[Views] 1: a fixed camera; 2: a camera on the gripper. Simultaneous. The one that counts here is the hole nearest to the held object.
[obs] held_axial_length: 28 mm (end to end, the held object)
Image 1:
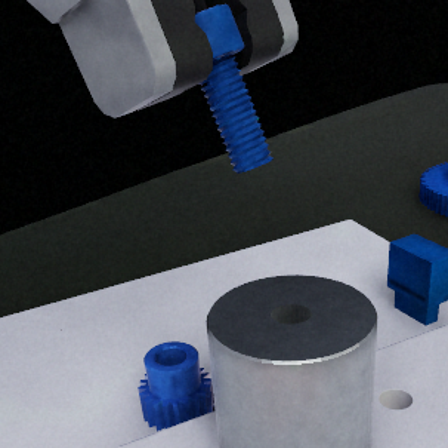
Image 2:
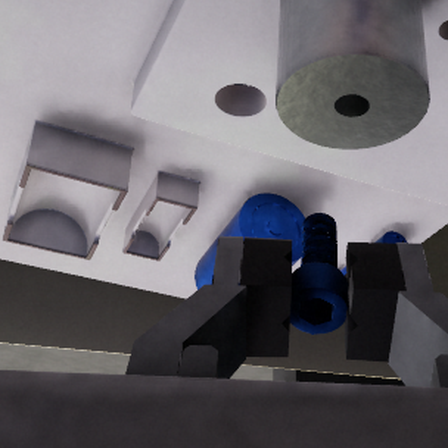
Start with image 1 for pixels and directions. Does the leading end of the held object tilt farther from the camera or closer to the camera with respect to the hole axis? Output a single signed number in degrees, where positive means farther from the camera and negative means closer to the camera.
-13
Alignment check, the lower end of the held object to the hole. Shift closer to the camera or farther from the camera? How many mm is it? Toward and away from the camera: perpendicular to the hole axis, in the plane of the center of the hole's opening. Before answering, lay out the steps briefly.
Image 1: leading end at (254, 167), hole at (291, 314)
Image 2: leading end at (319, 225), hole at (352, 105)
Let g be the gap along the axis, d the offset away from image 1's camera, and s the offset to the right in image 1
s ≈ -6.5 mm
In image 1 it looks 28.3 mm out along the axis: 0.86 g + 0.51 d + 0.01 s = 28.3
In image 2 it looks -7.9 mm across the axis (right is positive): 0.86 d + 0.52 s = -7.9
Solving: g = 36.1 mm, d = -5.3 mm
Final answer: Farther, 5.3 mm
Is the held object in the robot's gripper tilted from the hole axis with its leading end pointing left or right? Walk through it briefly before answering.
Leading end at (254, 167)
20 mm back along its center line: (213, 62)
If it were straight, that would be at (248, 56)
The difference has a component of 36.6 px left
At about 5.54 px/mm, that's 36.6 / 5.54 = 6.6 mm
Its back end leans asin(6.6 / 20) = 19° that way, so its leading end points right
Final answer: Right
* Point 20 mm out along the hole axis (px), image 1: (288, 231)
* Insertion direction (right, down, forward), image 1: [0.05, 0.83, 0.56]
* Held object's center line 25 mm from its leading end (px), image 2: (317, 301)
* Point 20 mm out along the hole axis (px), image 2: (353, 171)
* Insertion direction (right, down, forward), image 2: [0.04, -0.84, 0.53]
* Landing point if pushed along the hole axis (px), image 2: (320, 100)
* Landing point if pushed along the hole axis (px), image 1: (262, 327)
